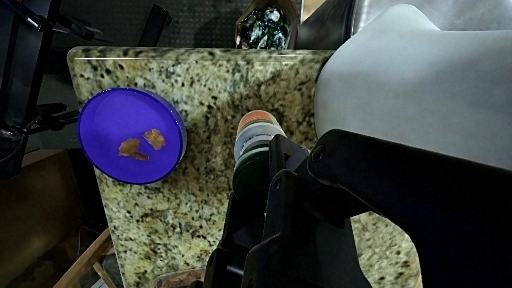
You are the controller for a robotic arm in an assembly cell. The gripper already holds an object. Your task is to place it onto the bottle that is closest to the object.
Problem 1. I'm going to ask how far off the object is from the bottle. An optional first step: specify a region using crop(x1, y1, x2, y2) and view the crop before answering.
crop(180, 50, 330, 200)
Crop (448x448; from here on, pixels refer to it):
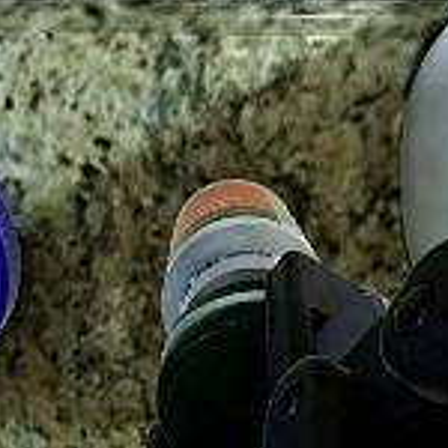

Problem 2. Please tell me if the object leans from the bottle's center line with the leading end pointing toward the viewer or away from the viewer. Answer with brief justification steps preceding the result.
Leading end at x=262, y=365
10 mm back along its center line: x=263, y=398
If it were straight, that would be at x=267, y=390
The difference has a component of 7.9 px away from the viewer
At about 4.83 px/mm, that's 7.9 / 4.83 = 1.6 mm
Its tail end leans asin(1.6 / 10) = 9° that way, so its leading end points toward the viewer
Final answer: toward

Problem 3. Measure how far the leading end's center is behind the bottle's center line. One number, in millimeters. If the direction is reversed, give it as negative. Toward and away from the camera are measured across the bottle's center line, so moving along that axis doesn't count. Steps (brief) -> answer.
Leading end at x=262, y=365, bottle at x=251, y=335
Gap along the axis ≈ 39.0 mm
Pushed straight on, it lands at x=249, y=298
Its miss has a component of 37.2 px toward the viewer
Scale that way ≈ 3.55 px/mm
Offset = 37.2 / 3.55 = 10.5 mm
Final answer: -10.5
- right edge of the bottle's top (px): x=322, y=322
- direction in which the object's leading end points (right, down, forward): [0.04, -0.48, 0.87]
